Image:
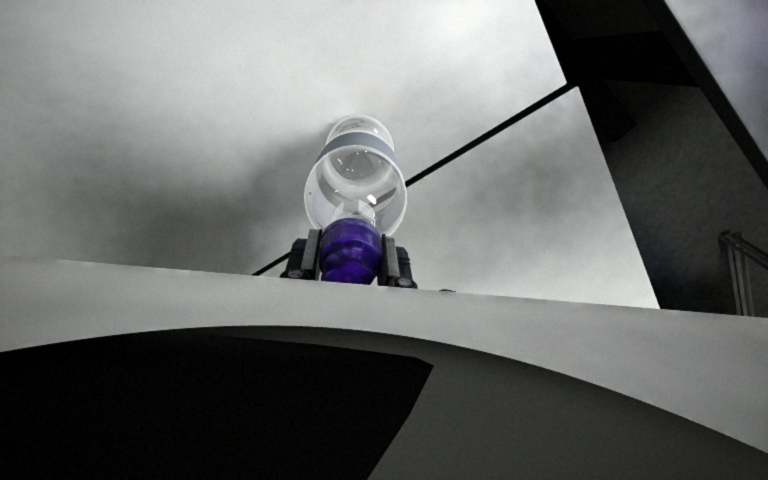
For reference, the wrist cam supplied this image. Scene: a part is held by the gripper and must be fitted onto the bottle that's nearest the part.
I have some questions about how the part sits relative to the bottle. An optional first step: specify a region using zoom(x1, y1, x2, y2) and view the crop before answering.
zoom(280, 170, 420, 310)
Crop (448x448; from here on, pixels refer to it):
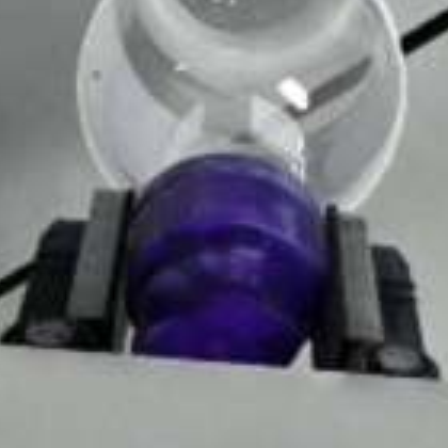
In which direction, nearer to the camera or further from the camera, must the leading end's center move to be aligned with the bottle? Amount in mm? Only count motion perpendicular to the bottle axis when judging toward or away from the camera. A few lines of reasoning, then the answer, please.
Leading end at [228, 235], bottle at [232, 196]
Gap along the axis ≈ 25.2 mm
Pushed straight on, it lands at [233, 174]
Its miss has a component of 22.6 px nearer to the camera
Scale that way ≈ 5.12 px/mm
Offset = 22.6 / 5.12 = 4.4 mm
Final answer: further, 4.4 mm
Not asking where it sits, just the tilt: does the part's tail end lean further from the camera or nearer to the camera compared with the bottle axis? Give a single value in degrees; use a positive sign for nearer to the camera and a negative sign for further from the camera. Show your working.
Leading end at [228, 235]
20 mm back along its center line: [223, 317]
If it were straight, that would be at [223, 294]
The difference has a component of 24.0 px further from the camera
At about 5.98 px/mm, that's 24.0 / 5.98 = 4.0 mm
Its tail end leans asin(4.0 / 20) = 12° that way, so its leading end points nearer to the camera
Final answer: -12
